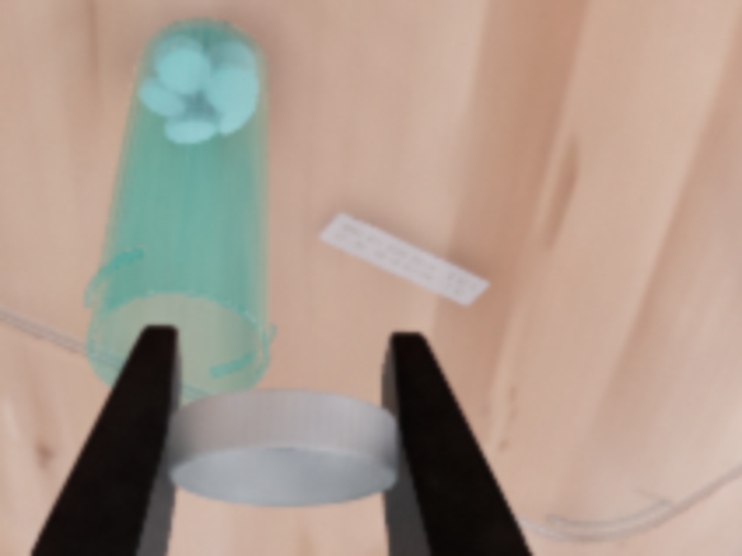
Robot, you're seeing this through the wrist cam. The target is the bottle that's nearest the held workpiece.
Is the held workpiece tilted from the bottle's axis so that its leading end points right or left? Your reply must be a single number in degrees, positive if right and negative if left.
0
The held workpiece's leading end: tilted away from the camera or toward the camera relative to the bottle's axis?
Toward
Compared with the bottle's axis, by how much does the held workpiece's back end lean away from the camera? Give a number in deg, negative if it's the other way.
+19
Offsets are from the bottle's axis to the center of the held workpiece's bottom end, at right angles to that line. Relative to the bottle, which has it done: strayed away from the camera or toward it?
toward
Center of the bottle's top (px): [177, 354]
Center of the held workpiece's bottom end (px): [283, 425]
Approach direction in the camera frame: [-0.01, -0.76, 0.65]
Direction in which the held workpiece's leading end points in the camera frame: [0.01, -0.93, 0.37]
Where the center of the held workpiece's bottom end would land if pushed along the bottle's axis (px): [282, 353]
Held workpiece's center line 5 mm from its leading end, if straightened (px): [283, 461]
